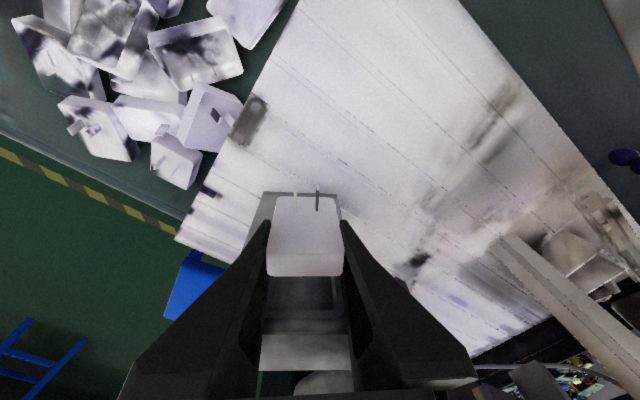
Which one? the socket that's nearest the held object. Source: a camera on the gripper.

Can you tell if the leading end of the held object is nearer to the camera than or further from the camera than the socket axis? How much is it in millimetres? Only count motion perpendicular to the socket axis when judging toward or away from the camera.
2.2 mm further
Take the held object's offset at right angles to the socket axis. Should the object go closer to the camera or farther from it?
Closer
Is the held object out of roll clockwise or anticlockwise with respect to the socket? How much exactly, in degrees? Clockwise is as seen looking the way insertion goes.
0.8° anticlockwise
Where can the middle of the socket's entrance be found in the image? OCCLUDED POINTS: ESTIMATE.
(300, 267)
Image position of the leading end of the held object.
(305, 240)
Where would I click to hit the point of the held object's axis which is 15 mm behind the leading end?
(305, 219)
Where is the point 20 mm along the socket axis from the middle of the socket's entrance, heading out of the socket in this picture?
(300, 242)
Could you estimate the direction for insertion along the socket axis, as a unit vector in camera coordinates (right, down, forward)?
[-0.07, 0.86, 0.50]
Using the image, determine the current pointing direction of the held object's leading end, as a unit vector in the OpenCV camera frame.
[-0.06, 0.86, 0.51]
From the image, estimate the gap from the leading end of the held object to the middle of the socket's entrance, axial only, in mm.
19.6
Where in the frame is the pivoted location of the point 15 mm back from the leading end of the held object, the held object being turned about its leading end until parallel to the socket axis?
(306, 219)
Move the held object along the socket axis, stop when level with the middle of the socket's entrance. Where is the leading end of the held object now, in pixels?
(304, 264)
